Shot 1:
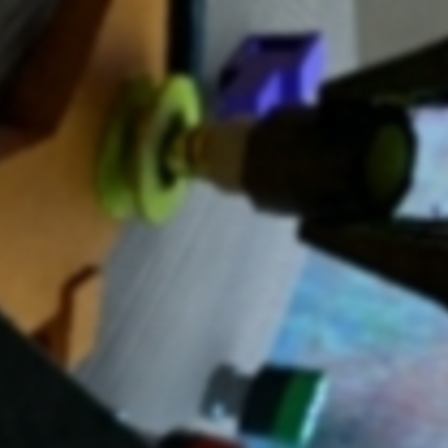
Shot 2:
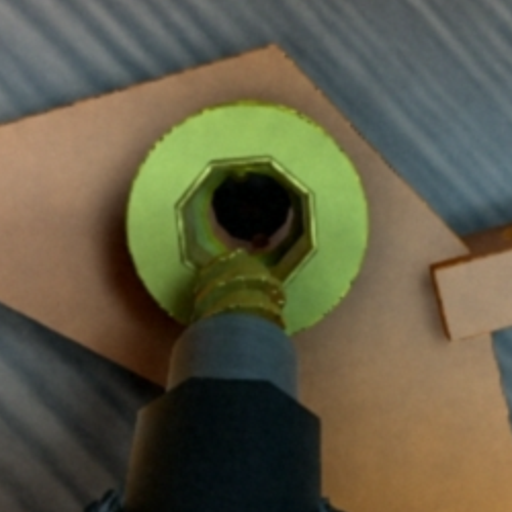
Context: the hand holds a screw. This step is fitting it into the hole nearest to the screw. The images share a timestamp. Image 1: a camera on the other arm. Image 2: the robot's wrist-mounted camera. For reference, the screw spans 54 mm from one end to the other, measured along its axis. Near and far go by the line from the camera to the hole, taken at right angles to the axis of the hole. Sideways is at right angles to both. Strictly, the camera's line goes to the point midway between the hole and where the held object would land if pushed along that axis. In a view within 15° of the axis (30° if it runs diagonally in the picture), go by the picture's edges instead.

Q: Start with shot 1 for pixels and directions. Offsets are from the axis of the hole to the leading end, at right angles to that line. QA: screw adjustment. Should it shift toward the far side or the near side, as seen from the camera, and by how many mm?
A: Far side, 6 mm

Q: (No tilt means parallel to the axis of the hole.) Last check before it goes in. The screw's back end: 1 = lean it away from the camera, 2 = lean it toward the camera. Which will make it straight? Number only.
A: 1

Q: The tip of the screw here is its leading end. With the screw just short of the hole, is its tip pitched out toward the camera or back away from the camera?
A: Back away from the camera

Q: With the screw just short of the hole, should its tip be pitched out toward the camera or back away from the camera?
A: Out toward the camera
